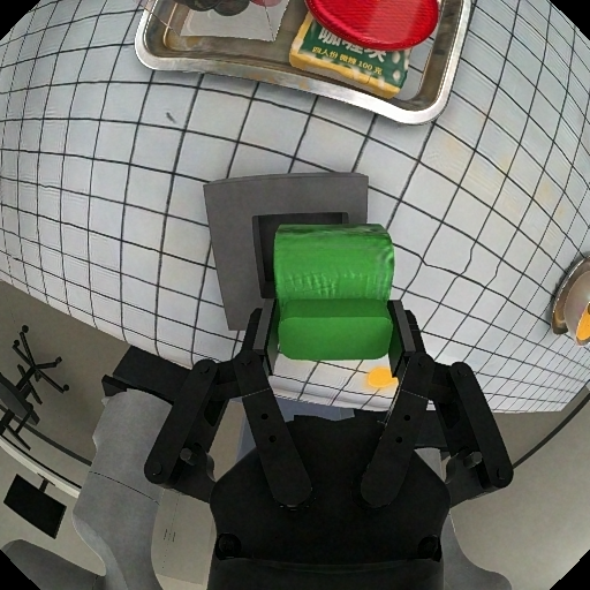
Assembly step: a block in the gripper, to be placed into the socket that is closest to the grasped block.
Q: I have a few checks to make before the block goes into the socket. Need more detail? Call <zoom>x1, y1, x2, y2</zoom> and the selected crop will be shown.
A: <zoom>160, 90, 450, 380</zoom>
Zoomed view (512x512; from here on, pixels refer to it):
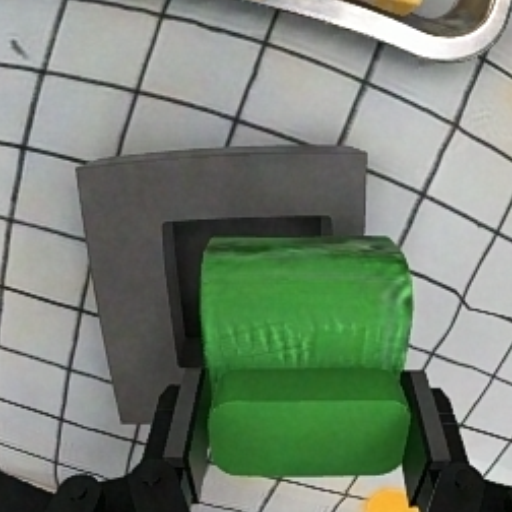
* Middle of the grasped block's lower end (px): [300, 317]
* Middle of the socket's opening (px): [249, 296]
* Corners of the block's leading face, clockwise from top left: [209, 236], [389, 235], [376, 388], [220, 388]
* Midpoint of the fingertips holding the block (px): [305, 394]
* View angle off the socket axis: 22.2°
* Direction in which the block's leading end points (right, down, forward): [0.08, -0.49, 0.87]
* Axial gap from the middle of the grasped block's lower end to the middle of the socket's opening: 23.3 mm
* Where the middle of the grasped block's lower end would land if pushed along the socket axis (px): [294, 293]
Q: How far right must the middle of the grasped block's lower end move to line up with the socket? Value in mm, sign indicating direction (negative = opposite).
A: -18.8
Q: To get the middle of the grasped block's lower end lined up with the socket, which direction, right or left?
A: Left
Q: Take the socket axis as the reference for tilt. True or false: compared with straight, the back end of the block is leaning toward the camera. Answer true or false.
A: true
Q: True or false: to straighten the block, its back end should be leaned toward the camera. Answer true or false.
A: false
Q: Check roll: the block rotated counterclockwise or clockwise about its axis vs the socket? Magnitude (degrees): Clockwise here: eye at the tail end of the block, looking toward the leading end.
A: 0.3° counterclockwise
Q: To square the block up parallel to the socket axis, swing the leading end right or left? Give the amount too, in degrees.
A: 4.0° left
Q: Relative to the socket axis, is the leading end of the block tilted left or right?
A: Right
